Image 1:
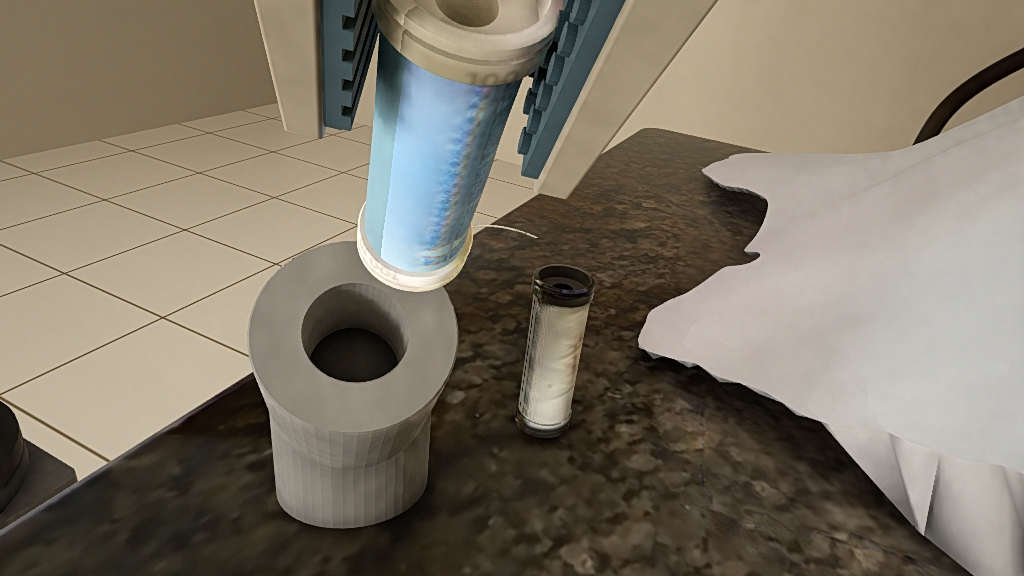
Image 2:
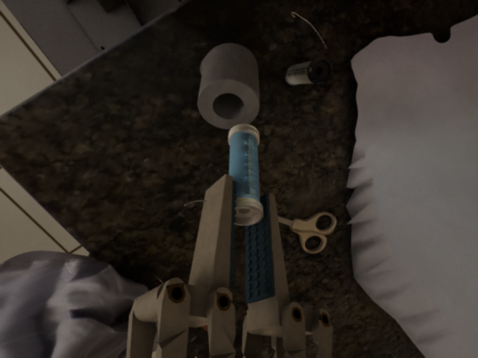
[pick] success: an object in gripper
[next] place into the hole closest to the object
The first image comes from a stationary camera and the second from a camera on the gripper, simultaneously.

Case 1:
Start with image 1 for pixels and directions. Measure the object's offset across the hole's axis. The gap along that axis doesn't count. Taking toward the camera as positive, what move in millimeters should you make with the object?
8 mm

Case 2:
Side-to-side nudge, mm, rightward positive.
-8 mm

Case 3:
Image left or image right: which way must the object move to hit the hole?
Image left

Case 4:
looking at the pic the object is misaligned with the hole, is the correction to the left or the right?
to the left
